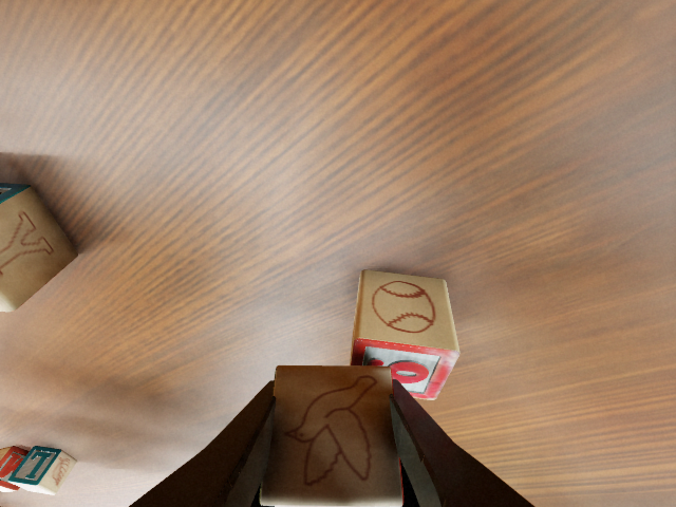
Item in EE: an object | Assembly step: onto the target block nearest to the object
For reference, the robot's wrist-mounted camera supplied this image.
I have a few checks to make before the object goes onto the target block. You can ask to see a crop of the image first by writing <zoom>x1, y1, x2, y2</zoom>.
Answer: <zoom>150, 117, 540, 507</zoom>
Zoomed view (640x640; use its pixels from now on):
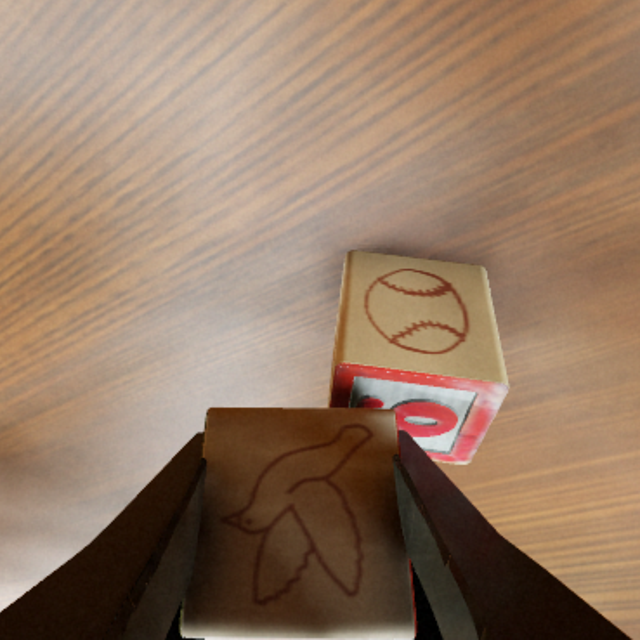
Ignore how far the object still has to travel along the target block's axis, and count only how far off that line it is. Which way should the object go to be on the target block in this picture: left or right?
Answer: right
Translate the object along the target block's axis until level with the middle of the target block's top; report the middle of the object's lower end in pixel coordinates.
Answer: [305, 407]
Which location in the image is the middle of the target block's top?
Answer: [408, 419]
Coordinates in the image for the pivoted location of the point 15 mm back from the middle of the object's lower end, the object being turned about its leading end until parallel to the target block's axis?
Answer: [290, 519]
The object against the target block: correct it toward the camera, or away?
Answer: away
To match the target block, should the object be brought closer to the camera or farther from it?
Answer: Farther
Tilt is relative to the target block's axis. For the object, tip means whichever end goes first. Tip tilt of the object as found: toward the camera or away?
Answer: As found, the tip is tilted 13° toward the camera.
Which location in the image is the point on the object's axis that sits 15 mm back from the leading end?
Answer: [300, 525]
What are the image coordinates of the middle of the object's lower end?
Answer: [302, 432]
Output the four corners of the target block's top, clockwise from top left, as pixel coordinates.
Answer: [334, 362], [513, 385], [469, 467], [322, 446]
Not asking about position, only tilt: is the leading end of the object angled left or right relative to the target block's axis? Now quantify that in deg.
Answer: Left, 6 degrees
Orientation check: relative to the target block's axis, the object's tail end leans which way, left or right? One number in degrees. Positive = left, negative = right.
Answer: -6
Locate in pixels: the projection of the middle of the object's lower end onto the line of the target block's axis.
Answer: [408, 445]
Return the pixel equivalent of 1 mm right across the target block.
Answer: 5.4
